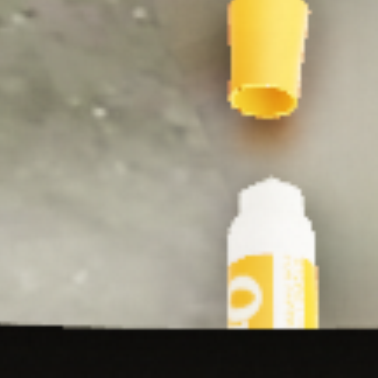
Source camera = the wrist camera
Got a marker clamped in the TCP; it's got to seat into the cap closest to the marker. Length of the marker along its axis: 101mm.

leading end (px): (270, 178)
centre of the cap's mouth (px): (263, 101)
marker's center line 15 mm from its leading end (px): (271, 246)

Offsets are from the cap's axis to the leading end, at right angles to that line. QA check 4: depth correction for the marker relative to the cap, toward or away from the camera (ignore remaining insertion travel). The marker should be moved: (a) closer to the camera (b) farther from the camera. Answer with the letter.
b
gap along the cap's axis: 20 mm

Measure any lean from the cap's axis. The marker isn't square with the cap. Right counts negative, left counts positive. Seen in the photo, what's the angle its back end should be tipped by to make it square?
4°
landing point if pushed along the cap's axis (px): (274, 94)
